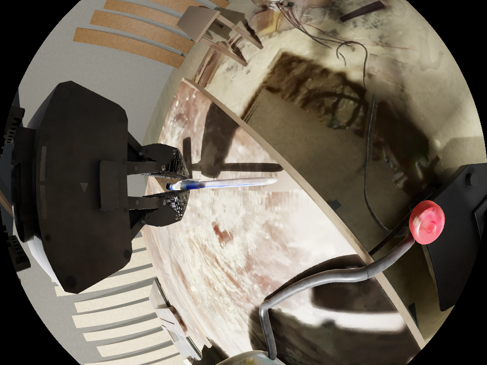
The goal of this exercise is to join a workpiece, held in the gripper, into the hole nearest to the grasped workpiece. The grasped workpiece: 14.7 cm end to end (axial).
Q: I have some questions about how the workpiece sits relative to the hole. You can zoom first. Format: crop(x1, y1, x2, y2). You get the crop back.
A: crop(120, 140, 220, 240)
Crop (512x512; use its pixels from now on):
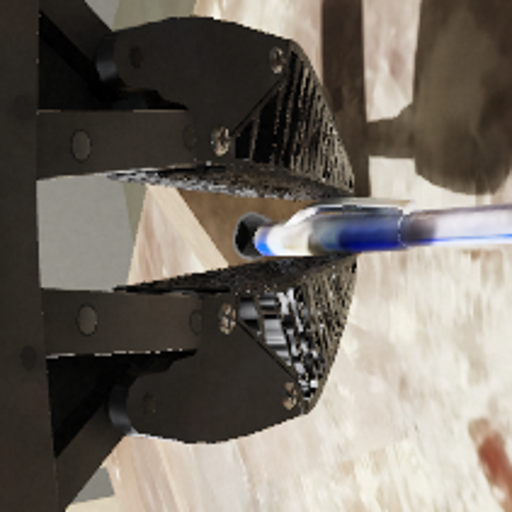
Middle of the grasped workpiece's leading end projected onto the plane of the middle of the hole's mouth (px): (262, 238)
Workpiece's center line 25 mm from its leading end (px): (318, 235)
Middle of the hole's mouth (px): (254, 237)
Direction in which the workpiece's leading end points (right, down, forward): [-0.83, 0.05, 0.56]
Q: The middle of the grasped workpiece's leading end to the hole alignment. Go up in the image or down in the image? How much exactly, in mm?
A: 0 mm
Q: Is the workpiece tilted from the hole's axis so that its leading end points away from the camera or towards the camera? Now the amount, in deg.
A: 8.9 degrees towards
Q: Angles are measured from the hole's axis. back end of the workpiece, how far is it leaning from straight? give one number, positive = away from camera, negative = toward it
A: +8.9°
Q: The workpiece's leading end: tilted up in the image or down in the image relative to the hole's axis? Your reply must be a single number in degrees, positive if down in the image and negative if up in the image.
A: 0.7
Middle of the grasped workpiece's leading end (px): (265, 238)
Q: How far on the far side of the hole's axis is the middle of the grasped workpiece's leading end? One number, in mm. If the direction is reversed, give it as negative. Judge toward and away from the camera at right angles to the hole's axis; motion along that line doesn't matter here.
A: 2
